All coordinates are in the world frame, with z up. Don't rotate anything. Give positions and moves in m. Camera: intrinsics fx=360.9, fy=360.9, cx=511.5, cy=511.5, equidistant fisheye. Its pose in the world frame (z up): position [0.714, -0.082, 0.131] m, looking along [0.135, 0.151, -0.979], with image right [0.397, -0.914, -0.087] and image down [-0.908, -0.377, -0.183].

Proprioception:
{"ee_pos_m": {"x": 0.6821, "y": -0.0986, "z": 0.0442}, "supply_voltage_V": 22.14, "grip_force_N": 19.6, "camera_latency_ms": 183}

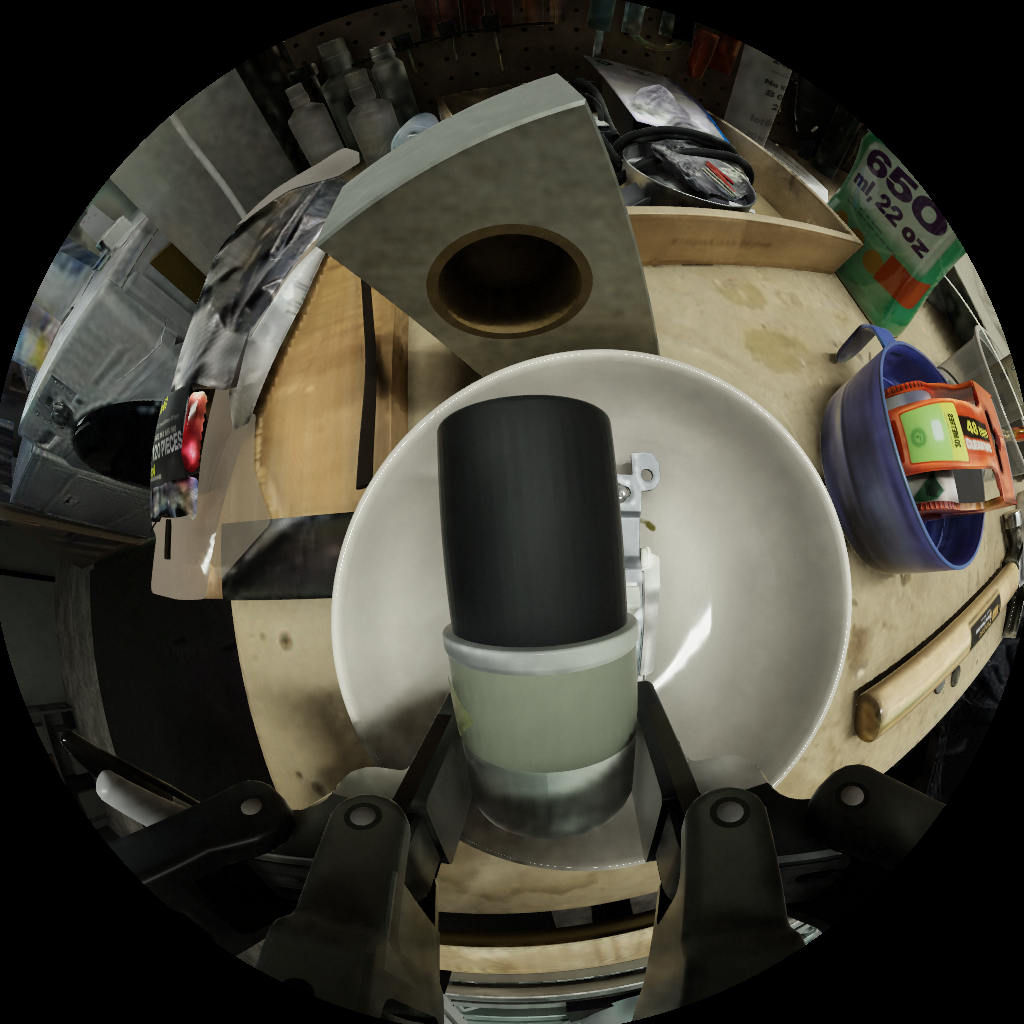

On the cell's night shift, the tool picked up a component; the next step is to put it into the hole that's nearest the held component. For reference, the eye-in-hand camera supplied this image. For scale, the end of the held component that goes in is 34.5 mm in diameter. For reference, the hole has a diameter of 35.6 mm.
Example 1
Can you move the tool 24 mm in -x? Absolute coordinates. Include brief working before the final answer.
Now at {"x": 0.6821, "y": -0.0986, "z": 0.0442}
Move by {"x": -0.0240, "y": 0.0000, "z": 0.0000}
x: 0.6821 - 0.0240 = 0.6581
y: -0.0986 + 0.0000 = -0.0986
z: 0.0442 + 0.0000 = 0.0442
Answer: {"x": 0.6581, "y": -0.0986, "z": 0.0442}
